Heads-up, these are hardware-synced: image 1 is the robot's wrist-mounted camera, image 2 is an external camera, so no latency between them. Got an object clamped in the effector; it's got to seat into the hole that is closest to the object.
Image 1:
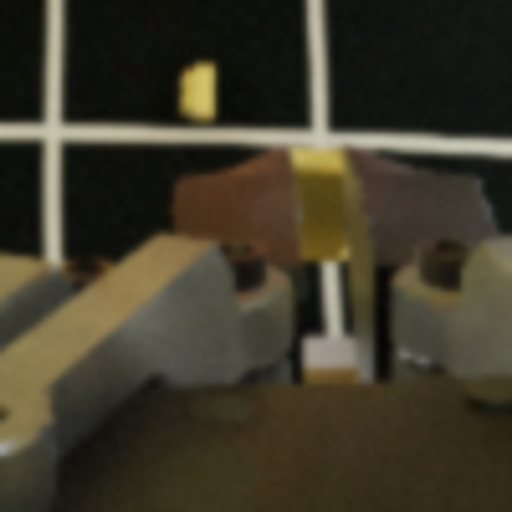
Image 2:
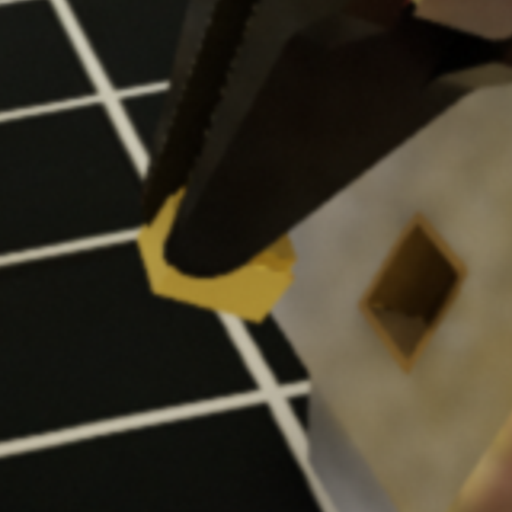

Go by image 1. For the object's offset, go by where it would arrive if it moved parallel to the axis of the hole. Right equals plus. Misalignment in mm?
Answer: -1.6 mm
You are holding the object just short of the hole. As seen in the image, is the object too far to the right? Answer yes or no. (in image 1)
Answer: No
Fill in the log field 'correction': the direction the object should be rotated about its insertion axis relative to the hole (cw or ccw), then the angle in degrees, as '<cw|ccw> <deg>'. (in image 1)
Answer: ccw 11
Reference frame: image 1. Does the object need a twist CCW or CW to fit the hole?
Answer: It needs an 11° twist CCW.
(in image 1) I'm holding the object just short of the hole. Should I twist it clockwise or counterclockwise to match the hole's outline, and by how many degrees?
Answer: Counterclockwise, 11 degrees.
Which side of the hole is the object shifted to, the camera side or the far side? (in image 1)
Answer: The far side, 0.7 mm.
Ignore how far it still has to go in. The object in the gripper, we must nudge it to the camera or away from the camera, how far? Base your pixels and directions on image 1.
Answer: To the camera, 0.7 mm.
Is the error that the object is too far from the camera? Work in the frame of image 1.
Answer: Yes
